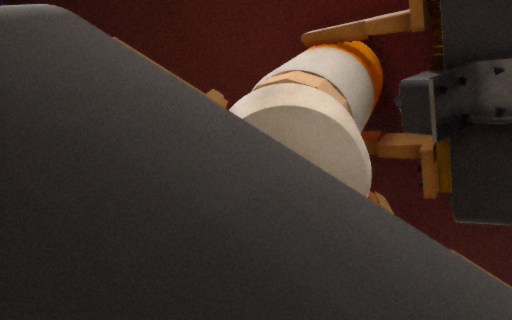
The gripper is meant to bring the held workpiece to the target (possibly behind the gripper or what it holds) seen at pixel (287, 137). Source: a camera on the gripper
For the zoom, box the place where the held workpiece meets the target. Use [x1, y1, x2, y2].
[170, 0, 450, 280]
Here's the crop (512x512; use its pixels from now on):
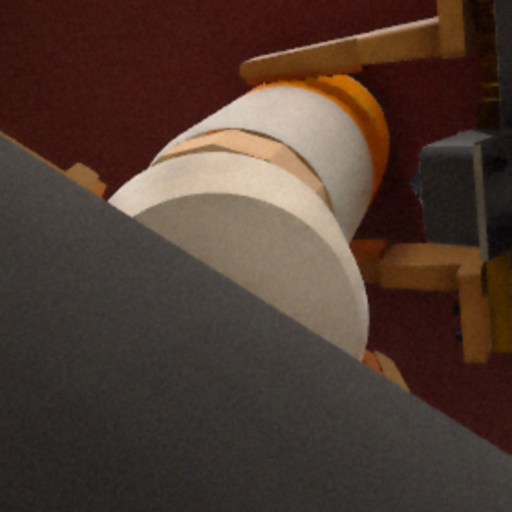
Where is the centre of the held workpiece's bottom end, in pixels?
(214, 288)
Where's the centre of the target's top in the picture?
(214, 251)
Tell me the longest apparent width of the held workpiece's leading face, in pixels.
275 px
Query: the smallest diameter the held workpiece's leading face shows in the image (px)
259 px
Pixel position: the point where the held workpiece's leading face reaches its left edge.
(77, 284)
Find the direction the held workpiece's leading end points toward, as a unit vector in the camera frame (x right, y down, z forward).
[0.06, -0.33, 0.94]
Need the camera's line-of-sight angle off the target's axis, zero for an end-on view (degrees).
22.9°
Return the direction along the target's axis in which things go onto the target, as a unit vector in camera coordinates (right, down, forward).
[0.31, -0.33, 0.89]
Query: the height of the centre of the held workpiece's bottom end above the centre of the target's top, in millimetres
33.6 mm
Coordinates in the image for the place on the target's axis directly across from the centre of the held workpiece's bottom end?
(168, 302)
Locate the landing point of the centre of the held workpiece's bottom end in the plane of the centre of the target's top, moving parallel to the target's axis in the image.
(255, 238)
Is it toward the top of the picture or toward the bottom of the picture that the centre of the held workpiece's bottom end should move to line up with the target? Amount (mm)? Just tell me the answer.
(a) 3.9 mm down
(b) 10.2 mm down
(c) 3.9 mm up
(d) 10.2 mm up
a
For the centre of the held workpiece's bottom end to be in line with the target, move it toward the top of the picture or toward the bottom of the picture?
down
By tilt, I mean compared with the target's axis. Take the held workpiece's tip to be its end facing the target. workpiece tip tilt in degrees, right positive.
-15.0
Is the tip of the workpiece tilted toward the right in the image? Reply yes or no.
no
